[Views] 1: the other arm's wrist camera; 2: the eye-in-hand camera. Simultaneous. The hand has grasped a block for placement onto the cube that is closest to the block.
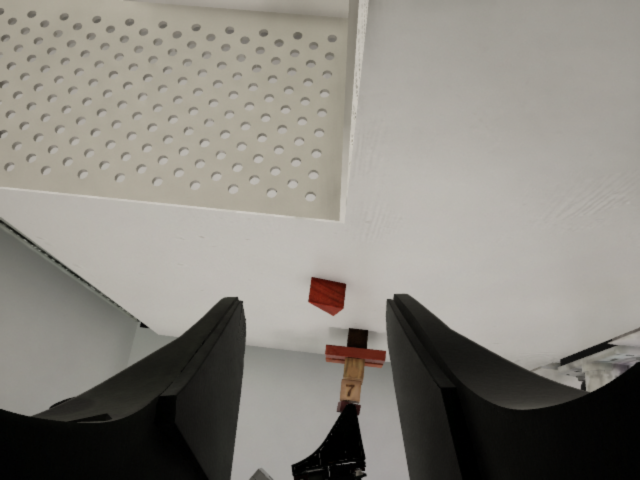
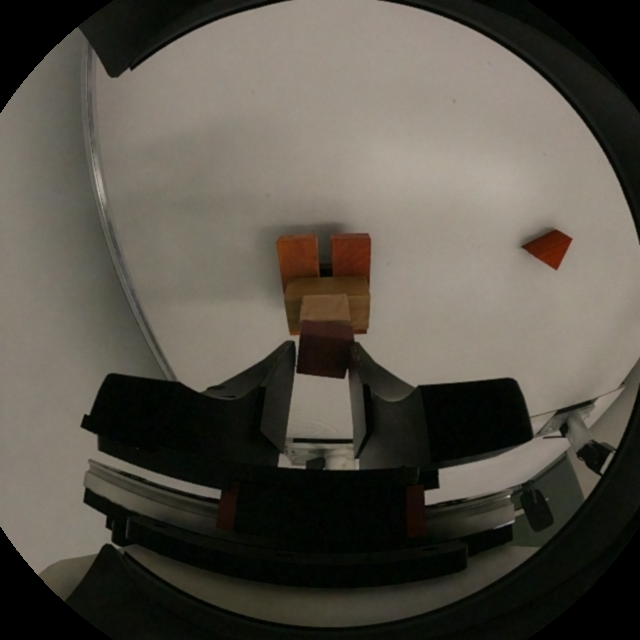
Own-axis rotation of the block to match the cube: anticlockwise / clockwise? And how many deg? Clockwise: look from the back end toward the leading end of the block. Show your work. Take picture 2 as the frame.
Across its leading end, its midline runs from [300, 339] to [348, 345]
Matched to the cube, that would run from [300, 343] to [349, 342]
So it's rolled about 11° clockwise
Final answer: anticlockwise, 11°
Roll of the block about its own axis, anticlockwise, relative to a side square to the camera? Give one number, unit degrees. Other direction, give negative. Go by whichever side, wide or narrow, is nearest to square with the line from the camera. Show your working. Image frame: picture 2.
Across its leading end, its midline runs from [300, 339] to [348, 345]
Square to the camera, that would run from [300, 341] to [348, 343]
So it's rolled about 6° clockwise
Final answer: -6
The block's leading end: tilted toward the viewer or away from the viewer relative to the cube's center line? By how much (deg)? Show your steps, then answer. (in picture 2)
Leading end at [324, 342]
10 mm back along its center line: [324, 353]
If it were straight, that would be at [324, 354]
The difference has a component of 1.1 px toward the viewer
At about 1.28 px/mm, that's 1.1 / 1.28 = 0.9 mm
Its back end leans asin(0.9 / 10) = 5° that way, so its leading end points away from the viewer
Final answer: away, 5°
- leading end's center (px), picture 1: [349, 403]
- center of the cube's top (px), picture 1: [349, 401]
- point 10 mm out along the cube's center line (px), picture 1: [348, 408]
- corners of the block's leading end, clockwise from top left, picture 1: [338, 401], [341, 400], [361, 405], [357, 406]
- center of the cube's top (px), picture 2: [325, 340]
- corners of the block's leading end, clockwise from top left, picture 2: [302, 318], [353, 325], [344, 364], [298, 358]
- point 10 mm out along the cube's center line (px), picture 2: [325, 351]
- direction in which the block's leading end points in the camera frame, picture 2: [0.04, -0.52, 0.85]
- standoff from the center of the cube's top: 2.4 mm
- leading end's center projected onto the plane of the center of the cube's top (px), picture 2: [324, 340]
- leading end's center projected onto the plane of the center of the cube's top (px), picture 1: [349, 401]
